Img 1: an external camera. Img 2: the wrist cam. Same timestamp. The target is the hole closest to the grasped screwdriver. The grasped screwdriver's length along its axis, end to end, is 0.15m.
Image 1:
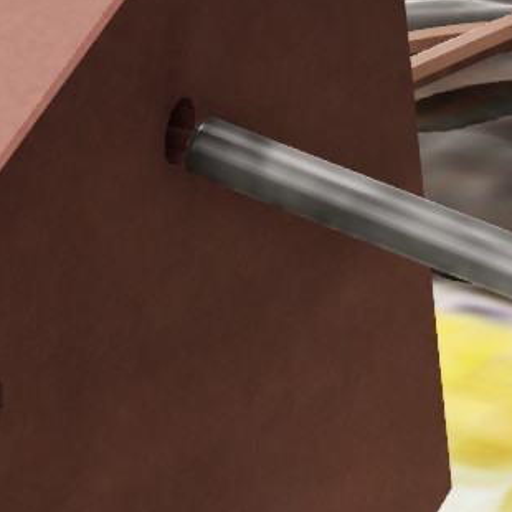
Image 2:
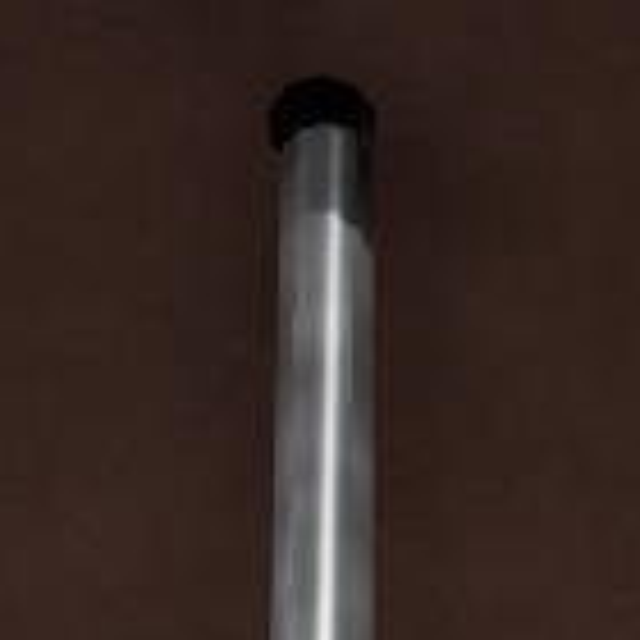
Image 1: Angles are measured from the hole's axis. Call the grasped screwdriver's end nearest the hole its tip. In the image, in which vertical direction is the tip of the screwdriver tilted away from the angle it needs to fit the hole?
Up
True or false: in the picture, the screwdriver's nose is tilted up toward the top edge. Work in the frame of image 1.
True
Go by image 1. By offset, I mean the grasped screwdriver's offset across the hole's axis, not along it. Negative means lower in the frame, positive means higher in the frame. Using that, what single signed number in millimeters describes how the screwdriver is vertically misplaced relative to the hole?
-0.6 mm
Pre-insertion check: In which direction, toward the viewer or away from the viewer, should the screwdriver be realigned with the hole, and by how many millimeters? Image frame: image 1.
Toward the viewer, 0.6 mm
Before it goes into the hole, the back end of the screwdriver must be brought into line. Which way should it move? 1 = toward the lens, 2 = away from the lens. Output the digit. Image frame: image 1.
1
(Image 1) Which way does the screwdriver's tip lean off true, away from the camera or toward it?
Toward
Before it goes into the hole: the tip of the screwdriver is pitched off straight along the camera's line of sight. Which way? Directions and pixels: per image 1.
Toward the lens
